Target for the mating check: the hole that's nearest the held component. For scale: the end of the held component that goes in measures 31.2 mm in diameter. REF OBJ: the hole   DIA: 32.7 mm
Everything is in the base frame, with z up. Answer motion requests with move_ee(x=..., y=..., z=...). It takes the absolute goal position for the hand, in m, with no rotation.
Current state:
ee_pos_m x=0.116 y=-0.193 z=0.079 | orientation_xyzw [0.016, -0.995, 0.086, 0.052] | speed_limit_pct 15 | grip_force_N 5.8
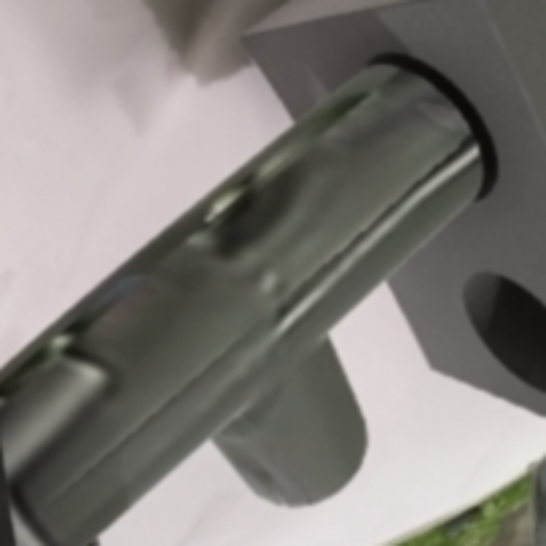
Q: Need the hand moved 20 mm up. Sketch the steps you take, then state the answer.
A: Now at x=0.116 y=-0.193 z=0.079
Move by x=0.000 y=0.000 z=0.020
x: 0.116 + 0.000 = 0.116
y: -0.193 + 0.000 = -0.193
z: 0.079 + 0.020 = 0.099
Final answer: move_ee(x=0.116, y=-0.193, z=0.099)
